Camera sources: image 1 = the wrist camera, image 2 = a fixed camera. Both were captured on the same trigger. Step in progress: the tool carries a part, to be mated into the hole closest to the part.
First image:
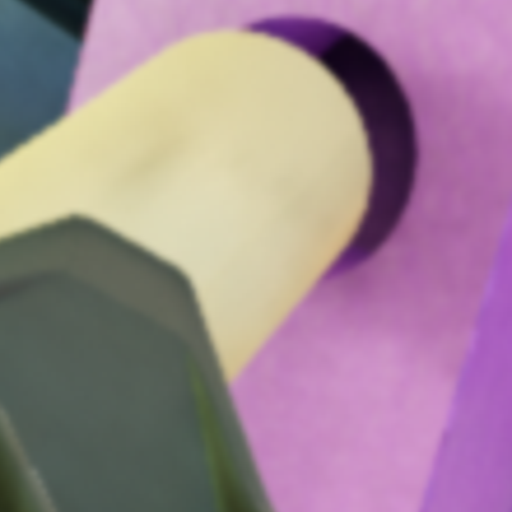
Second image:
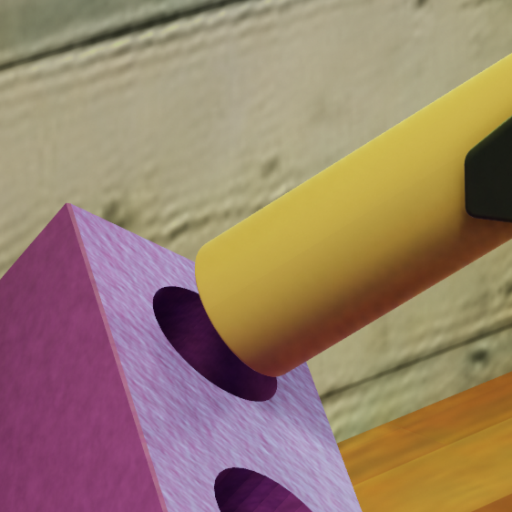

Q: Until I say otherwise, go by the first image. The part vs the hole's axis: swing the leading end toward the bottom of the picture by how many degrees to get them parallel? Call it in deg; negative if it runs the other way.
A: 15
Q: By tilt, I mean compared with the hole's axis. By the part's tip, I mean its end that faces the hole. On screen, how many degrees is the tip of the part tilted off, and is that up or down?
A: 15°, up
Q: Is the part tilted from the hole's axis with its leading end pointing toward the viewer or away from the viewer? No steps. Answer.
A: Away
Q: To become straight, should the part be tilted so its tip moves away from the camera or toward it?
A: It should be tilted so its tip moves toward the camera.
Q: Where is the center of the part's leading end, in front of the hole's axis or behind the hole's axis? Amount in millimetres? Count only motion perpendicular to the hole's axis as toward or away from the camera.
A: 1.5 mm behind
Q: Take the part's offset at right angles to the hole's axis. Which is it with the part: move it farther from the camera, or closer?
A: Move it closer to the camera, 1.5 mm.
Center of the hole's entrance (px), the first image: (291, 150)
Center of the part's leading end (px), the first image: (242, 159)
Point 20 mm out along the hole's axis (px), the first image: (212, 158)
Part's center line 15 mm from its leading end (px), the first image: (195, 202)
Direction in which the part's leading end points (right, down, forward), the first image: [0.35, -0.32, 0.88]
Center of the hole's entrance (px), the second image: (215, 343)
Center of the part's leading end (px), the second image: (242, 310)
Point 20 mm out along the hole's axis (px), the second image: (279, 272)
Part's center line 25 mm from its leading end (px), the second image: (343, 248)
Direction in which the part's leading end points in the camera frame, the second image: [-0.78, 0.47, 0.40]
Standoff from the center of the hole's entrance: 9.7 mm
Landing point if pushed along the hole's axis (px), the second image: (211, 344)
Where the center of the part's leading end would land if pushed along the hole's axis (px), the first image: (279, 155)
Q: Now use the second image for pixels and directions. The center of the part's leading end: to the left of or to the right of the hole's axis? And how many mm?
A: 0.3 mm left
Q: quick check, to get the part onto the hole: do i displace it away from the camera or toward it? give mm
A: away from the camera, 1.5 mm
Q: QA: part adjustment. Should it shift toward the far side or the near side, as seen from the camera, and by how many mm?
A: Far side, 1.5 mm
